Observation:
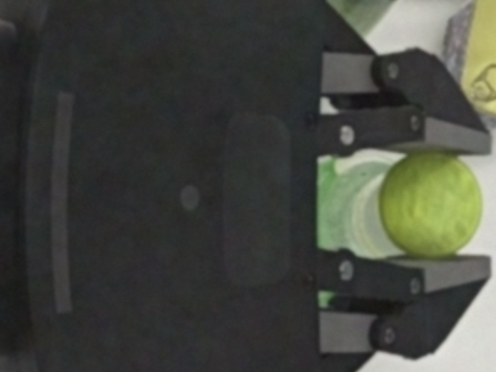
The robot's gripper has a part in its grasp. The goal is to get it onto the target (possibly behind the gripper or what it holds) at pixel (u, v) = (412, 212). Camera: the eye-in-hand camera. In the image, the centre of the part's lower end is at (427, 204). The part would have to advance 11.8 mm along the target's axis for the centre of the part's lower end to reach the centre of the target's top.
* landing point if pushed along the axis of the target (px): (411, 211)
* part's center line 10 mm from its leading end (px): (431, 204)
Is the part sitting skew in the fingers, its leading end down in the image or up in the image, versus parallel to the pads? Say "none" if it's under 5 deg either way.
none
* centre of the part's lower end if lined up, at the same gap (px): (428, 205)
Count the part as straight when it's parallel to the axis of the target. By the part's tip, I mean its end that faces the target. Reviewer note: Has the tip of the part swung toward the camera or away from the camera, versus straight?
The tip has swung 20° away from the camera.
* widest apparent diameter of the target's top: 85 px
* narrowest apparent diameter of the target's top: 73 px
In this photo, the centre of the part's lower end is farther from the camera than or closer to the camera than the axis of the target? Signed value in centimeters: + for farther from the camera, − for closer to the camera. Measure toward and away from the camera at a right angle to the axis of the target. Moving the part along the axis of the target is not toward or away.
-0.02
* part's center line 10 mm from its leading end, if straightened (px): (441, 198)
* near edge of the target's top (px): (377, 228)
